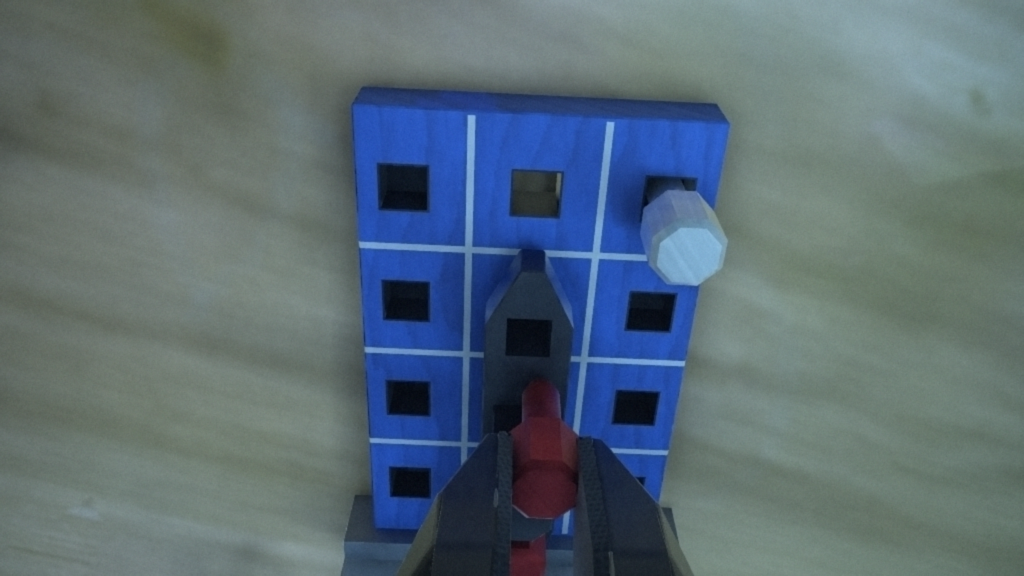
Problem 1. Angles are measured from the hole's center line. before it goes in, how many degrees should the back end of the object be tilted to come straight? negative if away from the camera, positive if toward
-3.1°
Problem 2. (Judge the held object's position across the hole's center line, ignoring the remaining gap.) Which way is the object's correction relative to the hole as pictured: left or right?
Left
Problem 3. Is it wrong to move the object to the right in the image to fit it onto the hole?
Yes
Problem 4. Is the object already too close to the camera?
No
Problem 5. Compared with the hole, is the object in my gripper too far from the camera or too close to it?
It's too far from the camera.
